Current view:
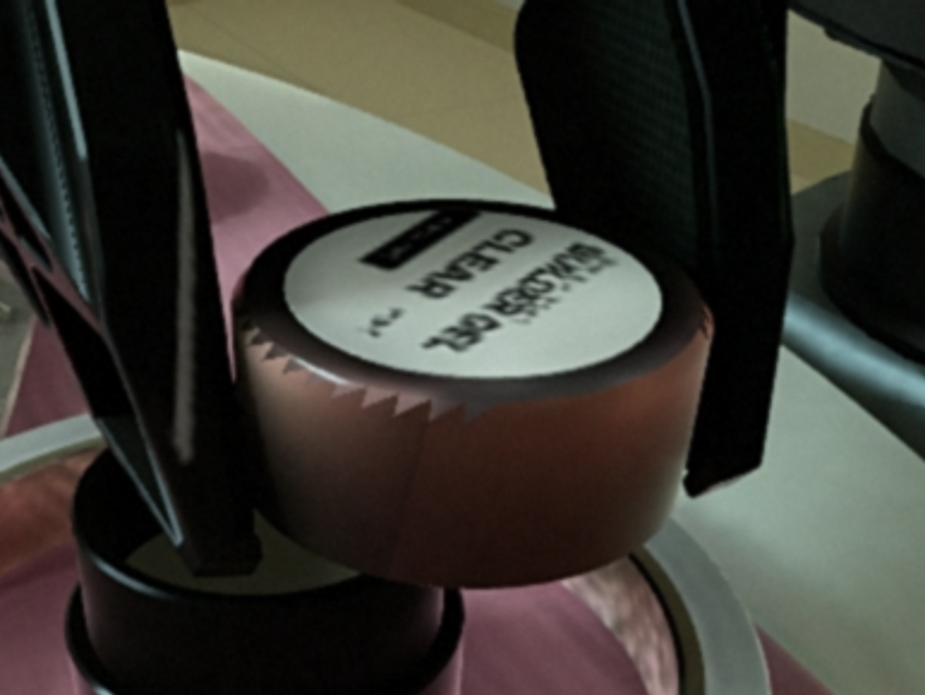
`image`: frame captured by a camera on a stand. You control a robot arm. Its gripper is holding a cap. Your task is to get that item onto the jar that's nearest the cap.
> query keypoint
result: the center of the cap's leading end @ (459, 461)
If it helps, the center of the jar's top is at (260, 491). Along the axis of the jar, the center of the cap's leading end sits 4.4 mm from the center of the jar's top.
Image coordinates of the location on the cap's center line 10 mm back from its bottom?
(466, 352)

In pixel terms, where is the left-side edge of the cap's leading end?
(238, 459)

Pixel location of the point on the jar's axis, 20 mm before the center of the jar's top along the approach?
(246, 271)

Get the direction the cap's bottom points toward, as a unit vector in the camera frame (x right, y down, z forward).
[-0.03, 0.75, 0.66]

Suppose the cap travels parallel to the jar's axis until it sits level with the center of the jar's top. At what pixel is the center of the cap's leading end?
(457, 504)

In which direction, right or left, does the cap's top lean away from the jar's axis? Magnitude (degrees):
0.6° right

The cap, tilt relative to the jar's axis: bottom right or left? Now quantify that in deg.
0.6° left

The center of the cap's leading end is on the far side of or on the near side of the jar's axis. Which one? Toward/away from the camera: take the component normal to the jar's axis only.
near side
